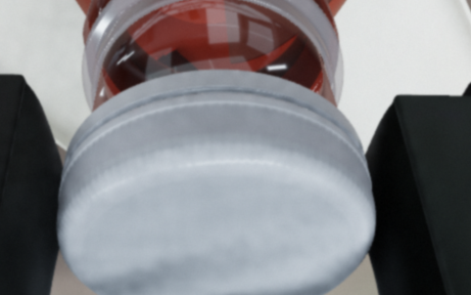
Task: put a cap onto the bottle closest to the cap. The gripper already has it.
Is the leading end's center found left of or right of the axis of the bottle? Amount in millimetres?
Left, 0.2 mm
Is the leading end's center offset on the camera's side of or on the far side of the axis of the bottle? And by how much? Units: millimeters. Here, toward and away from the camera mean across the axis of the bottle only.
Far side, 2.1 mm
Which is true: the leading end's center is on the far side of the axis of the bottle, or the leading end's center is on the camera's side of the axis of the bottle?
Far side
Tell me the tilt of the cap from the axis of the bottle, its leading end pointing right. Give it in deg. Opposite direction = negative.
-1
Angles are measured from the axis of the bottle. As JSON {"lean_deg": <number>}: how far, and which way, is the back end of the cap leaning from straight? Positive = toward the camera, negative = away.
{"lean_deg": -6}
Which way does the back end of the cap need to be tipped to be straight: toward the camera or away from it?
The back end needs to be tipped toward the camera.
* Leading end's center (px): (217, 185)
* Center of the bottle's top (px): (218, 148)
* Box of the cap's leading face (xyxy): [65, 68, 364, 261]
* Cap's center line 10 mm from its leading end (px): (220, 247)
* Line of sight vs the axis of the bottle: 41 degrees
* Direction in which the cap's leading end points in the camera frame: [-0.07, -0.78, 0.62]
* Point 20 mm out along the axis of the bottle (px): (221, 263)
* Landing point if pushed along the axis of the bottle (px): (217, 160)
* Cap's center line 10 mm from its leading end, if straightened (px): (219, 242)
